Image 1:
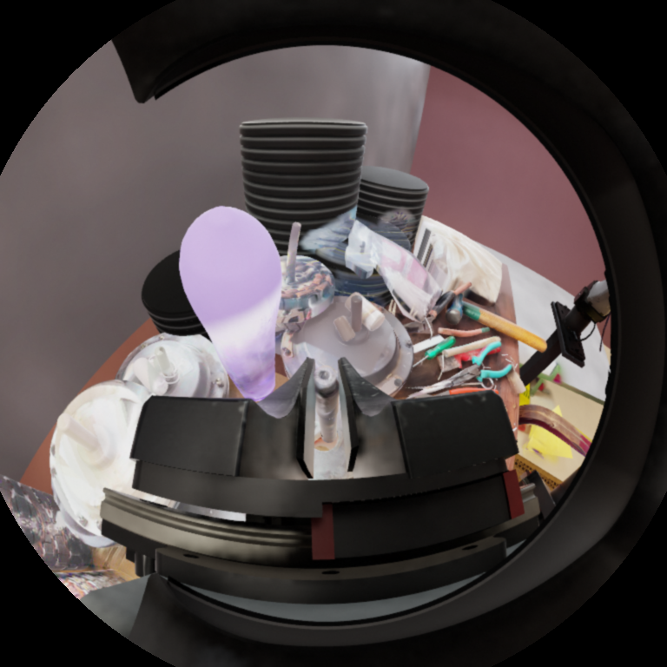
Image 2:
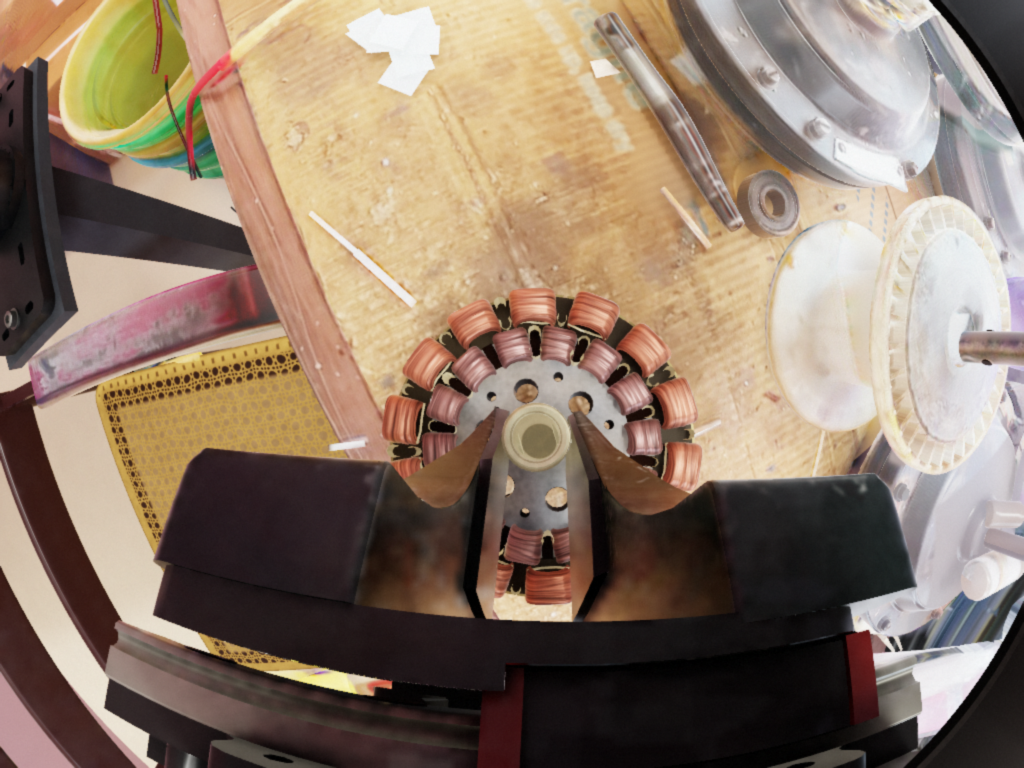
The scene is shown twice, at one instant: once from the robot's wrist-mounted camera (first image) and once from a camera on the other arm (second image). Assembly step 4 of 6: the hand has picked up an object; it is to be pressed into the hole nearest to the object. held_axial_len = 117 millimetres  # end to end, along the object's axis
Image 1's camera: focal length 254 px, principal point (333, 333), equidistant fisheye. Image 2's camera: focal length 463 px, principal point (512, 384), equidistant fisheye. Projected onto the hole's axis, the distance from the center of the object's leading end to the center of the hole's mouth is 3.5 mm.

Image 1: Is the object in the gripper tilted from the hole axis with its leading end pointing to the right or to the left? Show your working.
Leading end at (329, 436)
50 mm back along its center line: (327, 418)
If it were straight, that would be at (333, 417)
The difference has a component of 5.0 px to the left
At about 1.33 px/mm, that's 5.0 / 1.33 = 3.8 mm
Its rear end leans asin(3.8 / 50) = 4° that way, so its leading end points to the right
=> Right

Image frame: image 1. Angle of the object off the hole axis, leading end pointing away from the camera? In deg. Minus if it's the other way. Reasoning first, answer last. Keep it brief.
Leading end at (329, 436)
50 mm back along its center line: (327, 418)
If it were straight, that would be at (333, 417)
The difference has a component of 1.6 px nearer to the camera
At about 1.22 px/mm, that's 1.6 / 1.22 = 1.3 mm
Its rear end leans asin(1.3 / 50) = 1° that way, so its leading end points further from the camera
=> 1

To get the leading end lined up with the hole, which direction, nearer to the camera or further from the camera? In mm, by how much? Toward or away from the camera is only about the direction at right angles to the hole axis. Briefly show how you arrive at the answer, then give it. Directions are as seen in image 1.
Image 1: leading end at (329, 436), hole at (323, 437)
Image 2: leading end at (964, 346), hole at (961, 337)
Let g be the gap along the axis, d the offset away from image 1's camera, and s the offset to the right in image 1
s ≈ 4.6 mm
In image 1 it looks 2.0 mm out along the axis: 0.28 g + 0.96 d - 0.03 s = 2.0
In image 2 it looks 1.7 mm out along the axis: 0.86 g + 0.34 d - 0.37 s = 1.7
Solving: g = 3.5 mm, d = 1.2 mm
=> 1.2 mm nearer

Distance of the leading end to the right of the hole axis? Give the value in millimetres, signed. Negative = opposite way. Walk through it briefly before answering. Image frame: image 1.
Leading end at (329, 436), hole at (323, 437)
Gap along the axis ≈ 3.5 mm
Pushed straight in, it lands at (328, 437)
Its miss has a component of 4.9 px to the right
Scale that way ≈ 1.07 px/mm
Offset = 4.9 / 1.07 = 4.6 mm
=> 4.6

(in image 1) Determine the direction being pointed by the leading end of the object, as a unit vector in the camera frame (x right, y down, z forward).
[0.00, 0.63, 0.78]

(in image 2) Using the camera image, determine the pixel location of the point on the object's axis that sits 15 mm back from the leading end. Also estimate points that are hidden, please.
(991, 347)

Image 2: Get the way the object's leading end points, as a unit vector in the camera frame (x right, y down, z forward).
[-0.11, -0.08, 0.99]

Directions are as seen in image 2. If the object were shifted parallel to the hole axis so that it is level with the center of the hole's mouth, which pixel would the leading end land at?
(958, 345)
